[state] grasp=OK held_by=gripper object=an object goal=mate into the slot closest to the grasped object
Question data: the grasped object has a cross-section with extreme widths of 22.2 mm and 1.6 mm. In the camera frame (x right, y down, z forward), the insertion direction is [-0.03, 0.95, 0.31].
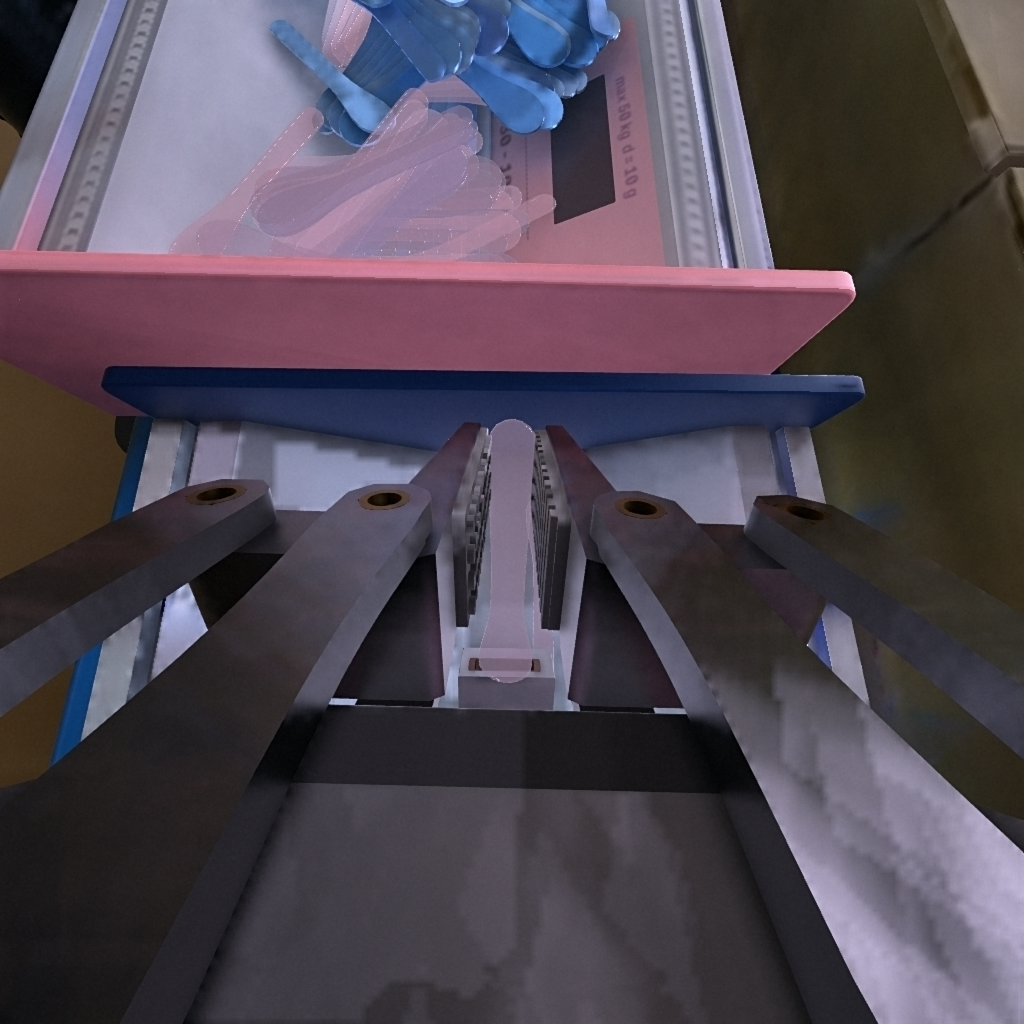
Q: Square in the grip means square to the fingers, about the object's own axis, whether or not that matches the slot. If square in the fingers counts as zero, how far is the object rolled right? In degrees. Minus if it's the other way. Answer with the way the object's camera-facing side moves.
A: -5
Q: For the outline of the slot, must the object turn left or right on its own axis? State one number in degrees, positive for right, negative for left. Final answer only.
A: 6
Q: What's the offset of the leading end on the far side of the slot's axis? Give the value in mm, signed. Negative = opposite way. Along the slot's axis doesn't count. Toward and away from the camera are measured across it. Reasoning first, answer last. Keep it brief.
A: Leading end at [504, 681], slot at [504, 664]
Gap along the axis ≈ 1.4 mm
Pushed straight in, it lands at [504, 683]
Its miss has a component of 19.3 px closer to the camera
Scale that way ≈ 1.55 px/mm
Offset = 19.3 / 1.55 = 12.5 mm
Answer: -12.5
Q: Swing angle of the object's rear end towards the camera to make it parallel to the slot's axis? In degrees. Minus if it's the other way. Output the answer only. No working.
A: -18
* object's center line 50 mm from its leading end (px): [507, 606]
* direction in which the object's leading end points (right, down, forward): [-0.03, 0.81, 0.59]
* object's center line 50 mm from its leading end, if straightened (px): [507, 580]
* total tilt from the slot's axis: 18 deg
